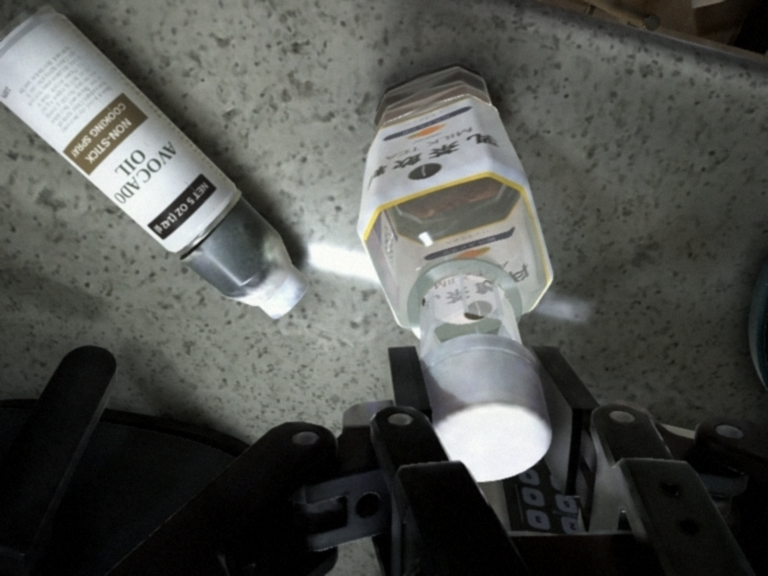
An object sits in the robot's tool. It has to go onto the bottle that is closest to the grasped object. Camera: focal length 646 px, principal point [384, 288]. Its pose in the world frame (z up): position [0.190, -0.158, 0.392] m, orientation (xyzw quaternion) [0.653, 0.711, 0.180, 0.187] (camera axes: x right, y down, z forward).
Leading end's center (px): [474, 375]
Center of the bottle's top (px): [470, 350]
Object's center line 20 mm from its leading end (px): [485, 440]
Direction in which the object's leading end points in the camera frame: [-0.03, -0.67, 0.74]
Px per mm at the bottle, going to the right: 3.8
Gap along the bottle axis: 0.0062 m
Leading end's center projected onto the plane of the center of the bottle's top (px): [472, 361]
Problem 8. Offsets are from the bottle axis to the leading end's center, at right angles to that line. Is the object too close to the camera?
No.
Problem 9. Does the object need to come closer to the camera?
Yes.
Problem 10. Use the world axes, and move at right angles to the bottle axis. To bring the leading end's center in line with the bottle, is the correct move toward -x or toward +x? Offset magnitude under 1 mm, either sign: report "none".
-x
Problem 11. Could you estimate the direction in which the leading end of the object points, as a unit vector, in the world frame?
[-0.20, -0.07, -0.98]
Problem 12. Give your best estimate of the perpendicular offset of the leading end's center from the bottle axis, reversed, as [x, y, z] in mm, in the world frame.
[-3.3, -1.0, 0.0]
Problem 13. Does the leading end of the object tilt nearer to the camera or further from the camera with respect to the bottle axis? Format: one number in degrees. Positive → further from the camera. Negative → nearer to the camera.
-12
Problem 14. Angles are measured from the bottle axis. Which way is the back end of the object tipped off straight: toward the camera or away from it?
The back end is tipped away from the camera.
